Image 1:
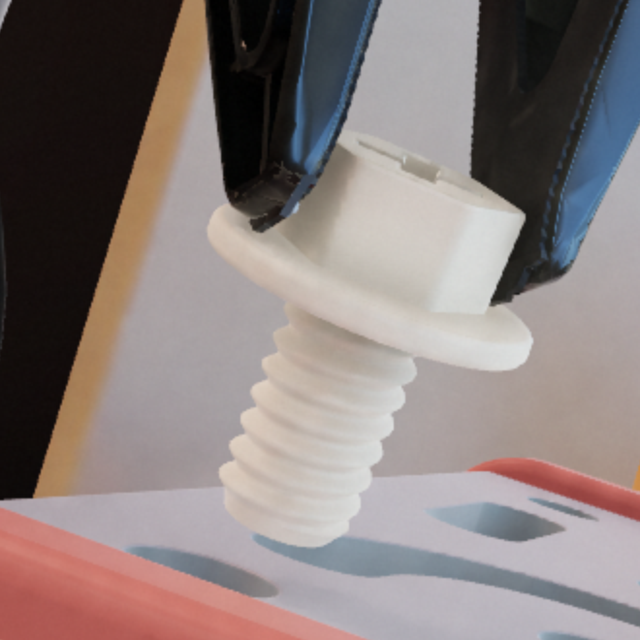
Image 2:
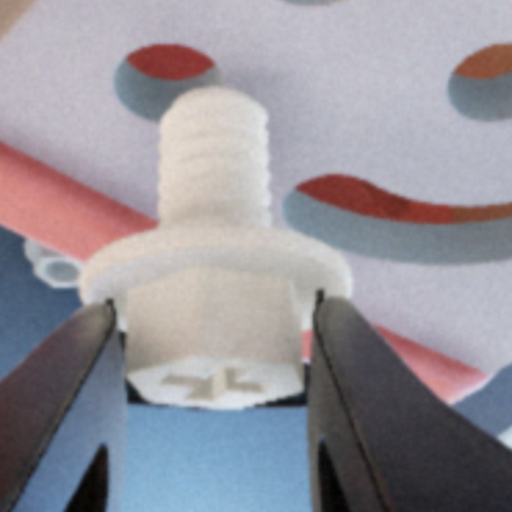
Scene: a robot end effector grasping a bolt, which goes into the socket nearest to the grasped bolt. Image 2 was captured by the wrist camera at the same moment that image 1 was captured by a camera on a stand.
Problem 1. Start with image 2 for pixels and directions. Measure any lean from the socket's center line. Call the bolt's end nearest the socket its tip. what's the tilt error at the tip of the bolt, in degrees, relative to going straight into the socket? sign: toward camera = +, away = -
+12°

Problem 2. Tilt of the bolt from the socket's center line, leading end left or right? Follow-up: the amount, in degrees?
left, 1°

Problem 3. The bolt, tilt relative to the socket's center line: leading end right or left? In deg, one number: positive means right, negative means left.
-1

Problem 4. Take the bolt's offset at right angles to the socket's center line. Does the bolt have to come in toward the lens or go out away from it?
out

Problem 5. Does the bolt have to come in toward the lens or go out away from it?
out

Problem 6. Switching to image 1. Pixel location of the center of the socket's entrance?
(202,571)

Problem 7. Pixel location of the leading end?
(280,519)

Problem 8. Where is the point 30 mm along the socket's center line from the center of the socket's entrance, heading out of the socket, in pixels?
(293,279)

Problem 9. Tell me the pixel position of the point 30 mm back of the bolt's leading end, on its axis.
(391,248)

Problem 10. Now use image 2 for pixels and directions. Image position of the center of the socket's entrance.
(168,85)

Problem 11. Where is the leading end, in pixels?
(216,109)

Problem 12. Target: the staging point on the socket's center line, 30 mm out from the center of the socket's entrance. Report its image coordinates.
(160,259)

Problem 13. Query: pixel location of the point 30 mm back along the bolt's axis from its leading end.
(219,319)

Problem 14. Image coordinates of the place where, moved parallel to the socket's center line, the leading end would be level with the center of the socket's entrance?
(216,75)

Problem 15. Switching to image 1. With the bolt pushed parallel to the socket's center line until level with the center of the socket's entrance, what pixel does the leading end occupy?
(261,579)
